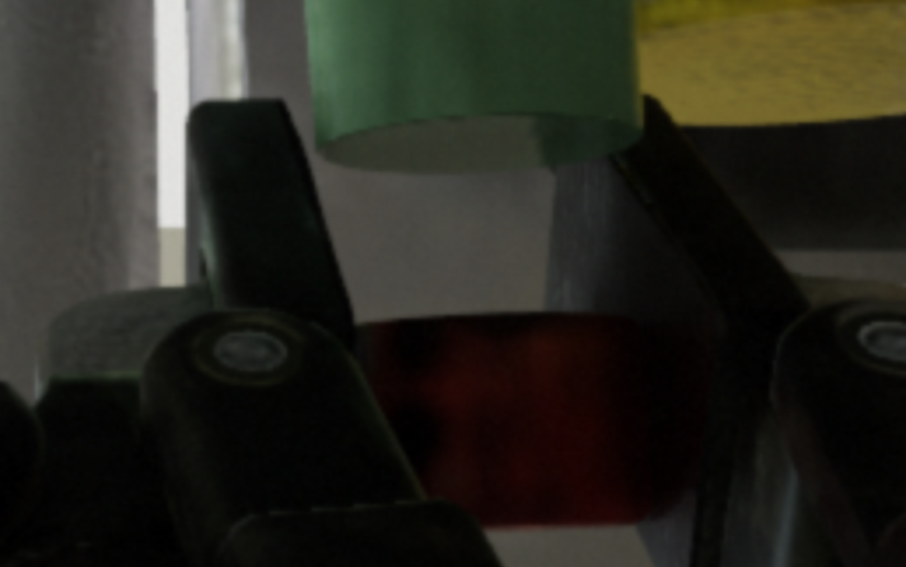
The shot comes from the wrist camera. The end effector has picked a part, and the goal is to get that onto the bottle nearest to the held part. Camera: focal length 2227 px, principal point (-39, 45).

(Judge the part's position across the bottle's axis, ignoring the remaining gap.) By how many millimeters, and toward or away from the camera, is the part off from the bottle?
4.9 mm away from the camera.

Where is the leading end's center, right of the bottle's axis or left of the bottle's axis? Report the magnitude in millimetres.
2.0 mm left

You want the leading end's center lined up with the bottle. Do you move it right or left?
right

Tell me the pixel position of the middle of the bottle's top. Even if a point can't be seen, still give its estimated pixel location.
(477, 147)

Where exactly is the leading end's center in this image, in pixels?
(458, 331)

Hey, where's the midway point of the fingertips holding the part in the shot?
(407, 205)

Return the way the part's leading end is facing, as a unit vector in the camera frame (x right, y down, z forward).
[-0.03, -0.97, 0.23]

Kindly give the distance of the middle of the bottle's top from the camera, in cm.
15.4 cm

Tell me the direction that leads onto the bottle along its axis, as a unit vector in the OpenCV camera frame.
[-0.01, -0.97, 0.23]

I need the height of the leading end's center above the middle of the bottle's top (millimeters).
11.9

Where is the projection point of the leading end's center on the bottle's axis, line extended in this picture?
(489, 323)

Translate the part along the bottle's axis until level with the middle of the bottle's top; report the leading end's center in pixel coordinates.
(447, 161)

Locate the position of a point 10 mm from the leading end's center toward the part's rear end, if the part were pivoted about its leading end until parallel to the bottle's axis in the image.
(467, 480)

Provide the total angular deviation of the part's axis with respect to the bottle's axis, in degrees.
1.2
